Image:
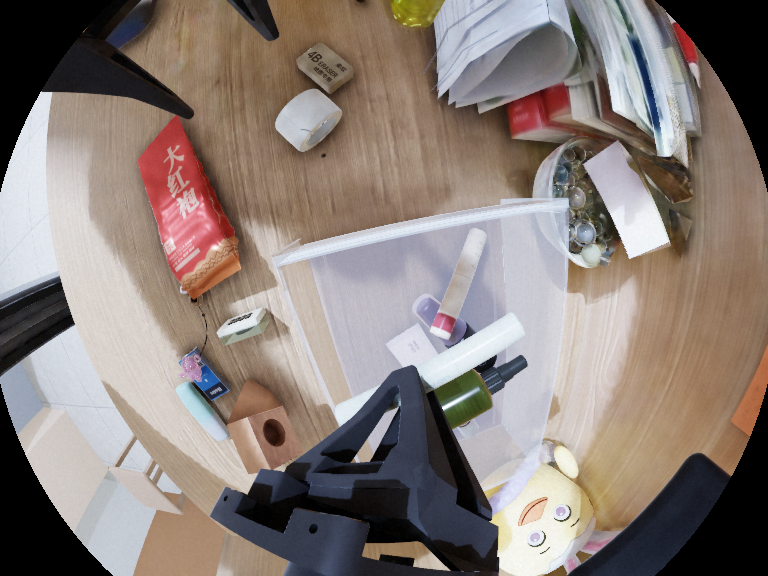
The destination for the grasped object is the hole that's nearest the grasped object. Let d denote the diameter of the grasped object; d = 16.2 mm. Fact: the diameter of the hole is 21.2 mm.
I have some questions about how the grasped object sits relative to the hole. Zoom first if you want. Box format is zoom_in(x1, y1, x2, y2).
zoom_in(210, 330, 360, 480)
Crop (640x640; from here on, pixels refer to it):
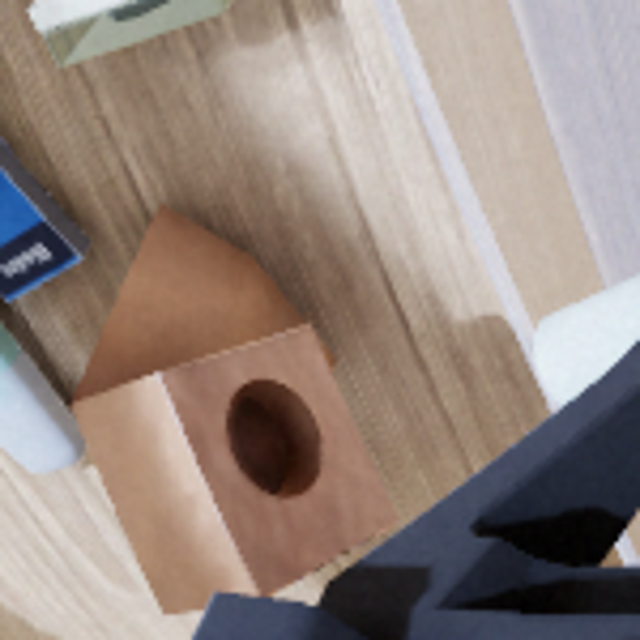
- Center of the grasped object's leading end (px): [569, 368]
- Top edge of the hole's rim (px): [255, 379]
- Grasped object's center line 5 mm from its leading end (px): [597, 356]
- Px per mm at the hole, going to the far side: 4.3
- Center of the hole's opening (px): [276, 437]
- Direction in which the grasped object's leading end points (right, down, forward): [-0.83, 0.52, 0.21]
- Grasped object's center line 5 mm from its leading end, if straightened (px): [598, 358]

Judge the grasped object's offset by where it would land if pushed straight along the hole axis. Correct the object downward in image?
No
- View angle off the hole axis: 41.6°
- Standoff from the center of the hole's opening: 62.6 mm

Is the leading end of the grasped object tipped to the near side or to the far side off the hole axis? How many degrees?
1.4° to the near side
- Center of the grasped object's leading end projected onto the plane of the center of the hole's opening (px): [285, 458]
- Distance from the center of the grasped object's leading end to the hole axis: 3.9 mm
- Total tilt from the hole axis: 3.2°
